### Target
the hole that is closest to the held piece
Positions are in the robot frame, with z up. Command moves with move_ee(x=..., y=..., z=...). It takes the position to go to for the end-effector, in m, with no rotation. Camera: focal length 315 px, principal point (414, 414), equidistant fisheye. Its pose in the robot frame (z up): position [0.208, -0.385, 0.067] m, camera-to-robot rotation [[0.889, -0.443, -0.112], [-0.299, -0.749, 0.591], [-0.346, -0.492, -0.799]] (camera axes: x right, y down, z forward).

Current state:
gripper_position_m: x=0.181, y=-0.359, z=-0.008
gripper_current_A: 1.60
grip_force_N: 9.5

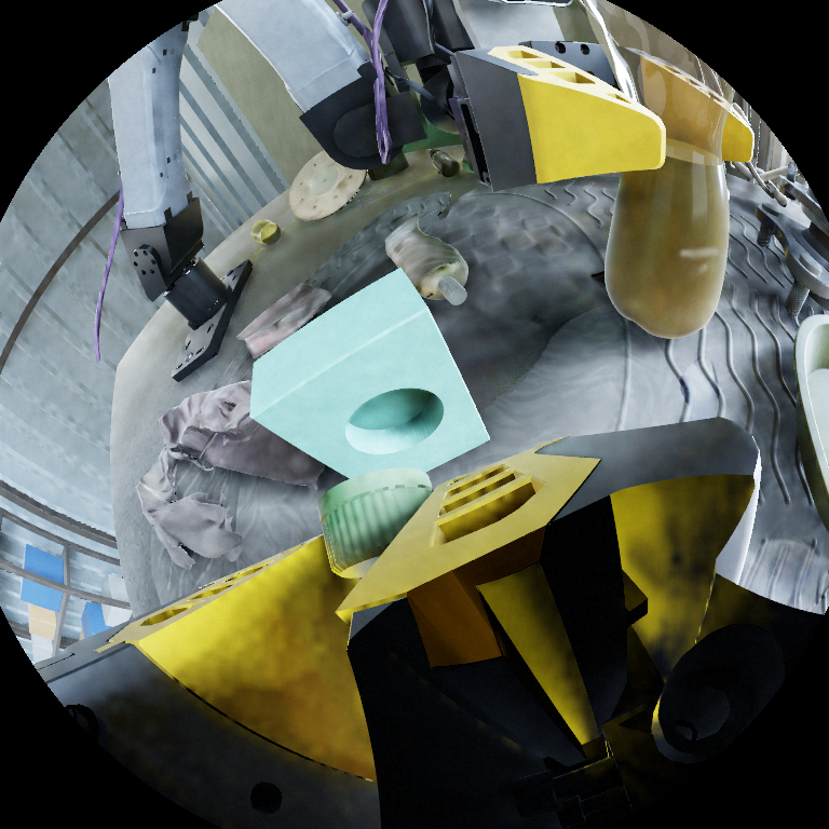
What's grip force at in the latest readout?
9.5 N

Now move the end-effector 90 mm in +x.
move_ee(x=0.271, y=-0.359, z=-0.008)
